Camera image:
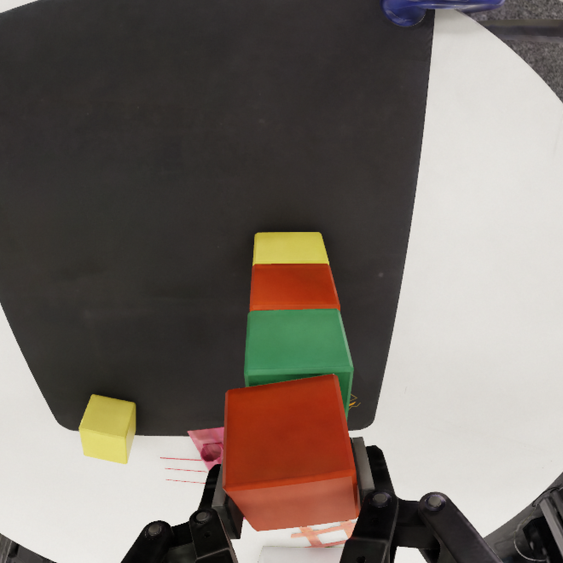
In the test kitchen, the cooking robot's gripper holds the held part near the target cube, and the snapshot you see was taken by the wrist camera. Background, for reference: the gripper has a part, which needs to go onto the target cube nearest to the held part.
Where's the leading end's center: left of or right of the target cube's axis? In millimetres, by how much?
left, 4.9 mm

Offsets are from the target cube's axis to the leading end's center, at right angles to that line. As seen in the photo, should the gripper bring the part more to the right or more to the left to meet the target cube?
It should bring it more to the right.

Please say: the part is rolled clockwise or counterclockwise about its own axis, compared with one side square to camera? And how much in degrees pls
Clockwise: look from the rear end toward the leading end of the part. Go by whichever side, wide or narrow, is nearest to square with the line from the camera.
counterclockwise, 7°

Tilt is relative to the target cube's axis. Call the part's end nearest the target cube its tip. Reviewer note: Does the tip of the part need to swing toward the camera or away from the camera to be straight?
The tip needs to swing 5° away from the camera.

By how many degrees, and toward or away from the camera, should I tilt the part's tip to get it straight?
5 degrees, away from the camera.

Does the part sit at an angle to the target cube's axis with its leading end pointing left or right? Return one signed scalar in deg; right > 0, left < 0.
0

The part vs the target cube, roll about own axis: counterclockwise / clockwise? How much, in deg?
counterclockwise, 10°

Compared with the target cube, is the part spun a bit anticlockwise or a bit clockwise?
anticlockwise

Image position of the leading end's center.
[289, 412]

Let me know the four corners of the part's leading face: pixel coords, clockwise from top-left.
[225, 387], [335, 370], [344, 431], [252, 444]

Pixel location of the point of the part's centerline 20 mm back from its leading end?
[292, 447]

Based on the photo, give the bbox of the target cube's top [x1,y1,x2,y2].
[245, 369, 353, 440]

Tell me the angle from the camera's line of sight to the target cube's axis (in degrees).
49°

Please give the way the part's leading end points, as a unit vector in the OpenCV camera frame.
[-0.08, -0.65, 0.75]

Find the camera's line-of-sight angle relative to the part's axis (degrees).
54°

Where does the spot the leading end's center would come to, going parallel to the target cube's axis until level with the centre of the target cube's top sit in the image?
[289, 408]

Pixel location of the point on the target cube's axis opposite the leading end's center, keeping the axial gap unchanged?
[299, 412]

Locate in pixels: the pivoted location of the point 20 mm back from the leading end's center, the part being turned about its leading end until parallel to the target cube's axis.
[291, 445]
